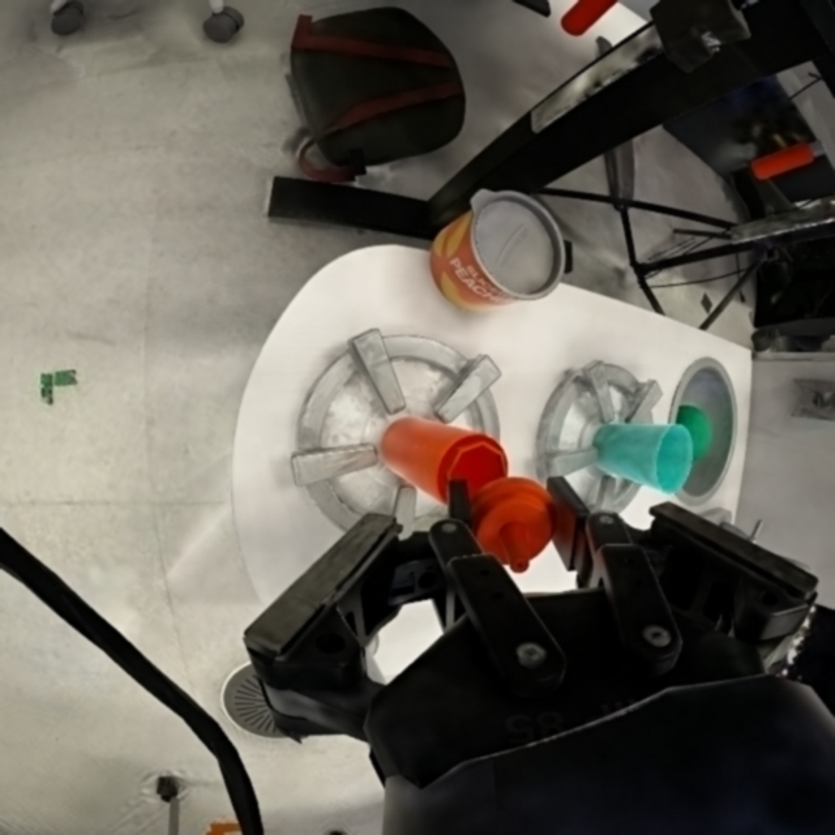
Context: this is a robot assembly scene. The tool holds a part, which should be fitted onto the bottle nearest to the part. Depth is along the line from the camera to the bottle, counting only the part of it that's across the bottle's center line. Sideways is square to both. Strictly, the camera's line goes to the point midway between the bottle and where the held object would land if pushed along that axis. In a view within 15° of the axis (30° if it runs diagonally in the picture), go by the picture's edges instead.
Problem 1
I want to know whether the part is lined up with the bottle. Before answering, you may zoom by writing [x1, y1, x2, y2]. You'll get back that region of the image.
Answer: [440, 380, 640, 580]
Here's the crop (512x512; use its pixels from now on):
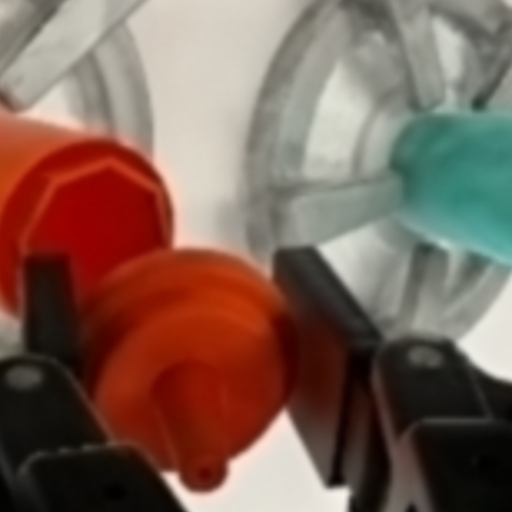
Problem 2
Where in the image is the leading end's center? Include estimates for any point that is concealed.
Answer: (178, 353)
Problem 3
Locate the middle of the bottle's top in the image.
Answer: (99, 246)
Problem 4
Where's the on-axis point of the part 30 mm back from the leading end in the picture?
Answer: (212, 466)
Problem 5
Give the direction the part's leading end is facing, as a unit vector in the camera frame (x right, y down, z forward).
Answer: [0.05, -0.26, 0.96]
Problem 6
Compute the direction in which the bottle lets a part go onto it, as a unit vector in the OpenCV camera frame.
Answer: [-0.38, -0.08, 0.92]
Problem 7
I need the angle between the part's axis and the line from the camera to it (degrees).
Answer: 30°
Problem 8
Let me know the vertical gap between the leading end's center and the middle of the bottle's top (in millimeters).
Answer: 22.5 mm
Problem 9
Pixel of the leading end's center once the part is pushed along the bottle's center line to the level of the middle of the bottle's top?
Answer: (102, 315)
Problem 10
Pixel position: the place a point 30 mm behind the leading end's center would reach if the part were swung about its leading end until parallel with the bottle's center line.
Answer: (308, 417)
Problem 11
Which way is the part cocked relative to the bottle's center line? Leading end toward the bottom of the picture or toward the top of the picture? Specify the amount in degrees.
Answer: Up, 20°
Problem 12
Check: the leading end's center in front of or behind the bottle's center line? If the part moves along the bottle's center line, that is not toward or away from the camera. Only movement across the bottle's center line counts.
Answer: Behind
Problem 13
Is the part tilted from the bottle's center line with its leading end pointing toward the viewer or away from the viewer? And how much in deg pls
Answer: Away, 18°
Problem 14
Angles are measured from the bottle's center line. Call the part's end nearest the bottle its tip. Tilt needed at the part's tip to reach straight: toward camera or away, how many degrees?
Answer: Toward, 18°
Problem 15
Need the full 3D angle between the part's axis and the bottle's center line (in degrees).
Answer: 27°
